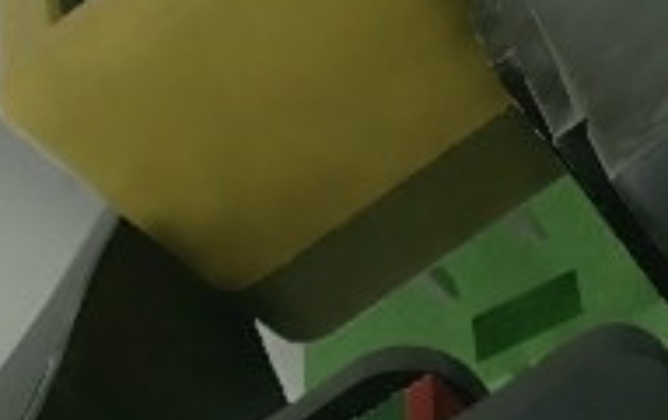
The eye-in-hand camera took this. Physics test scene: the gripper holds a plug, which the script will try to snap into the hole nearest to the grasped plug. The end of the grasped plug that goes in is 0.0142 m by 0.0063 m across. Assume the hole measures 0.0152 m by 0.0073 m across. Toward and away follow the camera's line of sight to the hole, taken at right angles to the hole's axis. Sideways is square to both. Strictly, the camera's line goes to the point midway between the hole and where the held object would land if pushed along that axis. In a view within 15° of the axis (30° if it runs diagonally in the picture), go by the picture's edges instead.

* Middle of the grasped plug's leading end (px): (496, 265)
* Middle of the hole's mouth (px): (526, 315)
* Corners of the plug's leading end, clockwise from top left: (443, 283), (539, 218), (552, 247), (454, 312)
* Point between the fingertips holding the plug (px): (395, 151)
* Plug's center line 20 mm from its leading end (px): (402, 171)
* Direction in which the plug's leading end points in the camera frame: [0.49, 0.53, 0.69]
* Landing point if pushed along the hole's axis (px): (534, 302)
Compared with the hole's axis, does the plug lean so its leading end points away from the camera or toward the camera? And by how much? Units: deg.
Away, 1 degree
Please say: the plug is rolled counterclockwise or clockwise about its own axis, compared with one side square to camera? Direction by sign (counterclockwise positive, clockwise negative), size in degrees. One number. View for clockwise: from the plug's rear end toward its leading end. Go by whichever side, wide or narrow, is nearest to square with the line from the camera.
-16
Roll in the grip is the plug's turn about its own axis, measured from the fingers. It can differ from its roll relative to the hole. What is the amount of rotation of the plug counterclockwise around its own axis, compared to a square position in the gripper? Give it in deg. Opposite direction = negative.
-1
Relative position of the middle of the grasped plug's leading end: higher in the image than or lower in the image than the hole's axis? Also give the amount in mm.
Higher, 2 mm
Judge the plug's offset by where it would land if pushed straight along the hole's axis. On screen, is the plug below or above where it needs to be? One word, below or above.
above
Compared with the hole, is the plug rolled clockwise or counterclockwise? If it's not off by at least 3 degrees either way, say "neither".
Counterclockwise
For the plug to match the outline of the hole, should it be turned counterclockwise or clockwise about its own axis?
Clockwise
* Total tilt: 1 degree
